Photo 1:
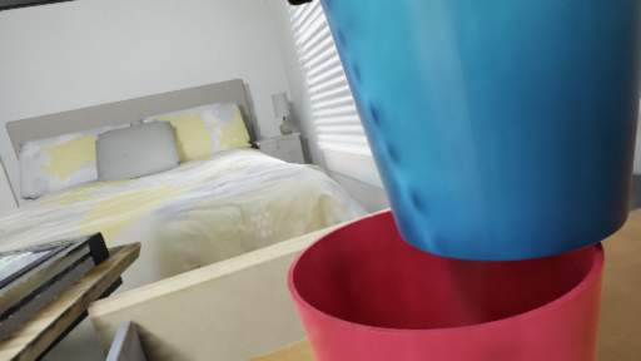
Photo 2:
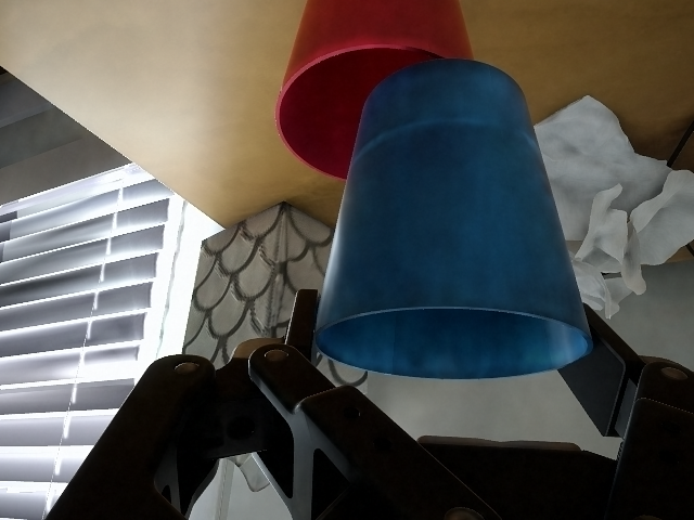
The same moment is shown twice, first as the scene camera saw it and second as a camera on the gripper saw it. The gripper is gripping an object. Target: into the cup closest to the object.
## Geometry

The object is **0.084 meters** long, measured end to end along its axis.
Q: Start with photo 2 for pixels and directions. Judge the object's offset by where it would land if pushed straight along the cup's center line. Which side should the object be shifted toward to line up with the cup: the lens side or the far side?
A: the far side
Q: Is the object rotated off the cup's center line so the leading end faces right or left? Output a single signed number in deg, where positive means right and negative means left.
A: 1
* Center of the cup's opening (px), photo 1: (427, 246)
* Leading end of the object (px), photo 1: (500, 215)
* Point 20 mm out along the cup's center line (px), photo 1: (415, 174)
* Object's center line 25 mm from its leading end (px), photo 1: (487, 127)
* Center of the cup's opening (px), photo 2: (379, 127)
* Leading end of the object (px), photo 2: (442, 118)
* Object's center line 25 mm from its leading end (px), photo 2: (442, 178)
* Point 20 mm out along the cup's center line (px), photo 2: (378, 172)
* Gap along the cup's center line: 2.2 mm
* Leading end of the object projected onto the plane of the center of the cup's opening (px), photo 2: (441, 113)
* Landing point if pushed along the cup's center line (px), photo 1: (501, 223)
